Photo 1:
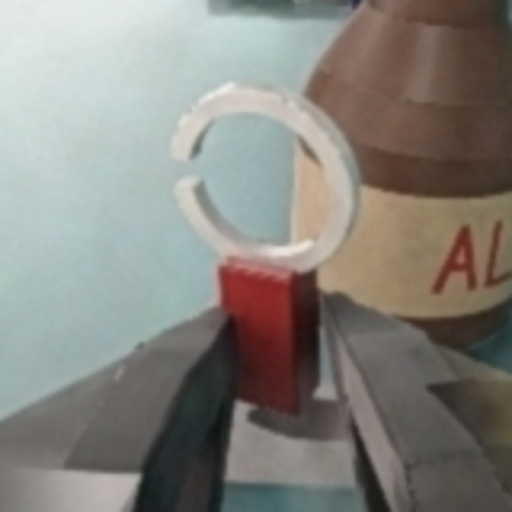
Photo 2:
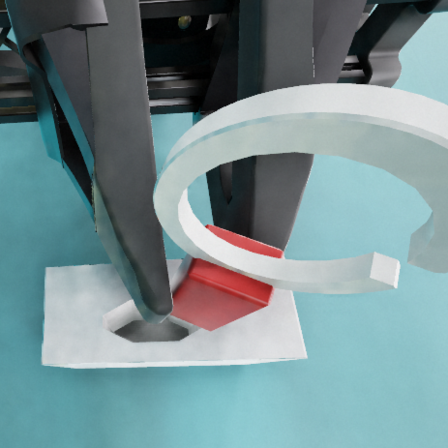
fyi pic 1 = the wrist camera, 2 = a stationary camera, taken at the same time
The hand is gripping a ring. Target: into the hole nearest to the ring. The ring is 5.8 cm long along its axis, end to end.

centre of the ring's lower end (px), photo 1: [275, 393]
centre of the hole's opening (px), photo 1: [325, 419]
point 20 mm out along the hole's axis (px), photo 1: [333, 331]
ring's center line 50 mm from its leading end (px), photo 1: [260, 134]
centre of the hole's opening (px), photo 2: [154, 319]
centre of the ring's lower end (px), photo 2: [192, 302]
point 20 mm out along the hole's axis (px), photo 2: [157, 303]
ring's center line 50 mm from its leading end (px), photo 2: [329, 178]
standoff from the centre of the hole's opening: 8 mm
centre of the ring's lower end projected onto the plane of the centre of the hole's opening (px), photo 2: [188, 309]
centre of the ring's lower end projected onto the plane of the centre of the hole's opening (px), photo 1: [273, 426]
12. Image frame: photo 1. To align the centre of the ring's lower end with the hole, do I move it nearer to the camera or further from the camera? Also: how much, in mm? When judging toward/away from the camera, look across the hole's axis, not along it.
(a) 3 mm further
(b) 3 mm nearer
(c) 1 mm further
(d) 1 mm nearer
a
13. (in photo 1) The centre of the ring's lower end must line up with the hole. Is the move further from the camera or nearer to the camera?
further
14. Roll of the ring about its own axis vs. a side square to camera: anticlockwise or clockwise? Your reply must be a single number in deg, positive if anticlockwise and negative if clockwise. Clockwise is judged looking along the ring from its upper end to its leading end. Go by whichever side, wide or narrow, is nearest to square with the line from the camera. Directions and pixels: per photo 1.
-27.8
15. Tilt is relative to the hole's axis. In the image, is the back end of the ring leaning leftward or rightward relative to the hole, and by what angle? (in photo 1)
Leftward, 5.2°
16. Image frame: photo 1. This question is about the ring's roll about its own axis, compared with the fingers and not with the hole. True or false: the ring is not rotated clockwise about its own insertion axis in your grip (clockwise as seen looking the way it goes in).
False
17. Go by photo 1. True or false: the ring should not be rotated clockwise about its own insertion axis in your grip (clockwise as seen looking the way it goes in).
True
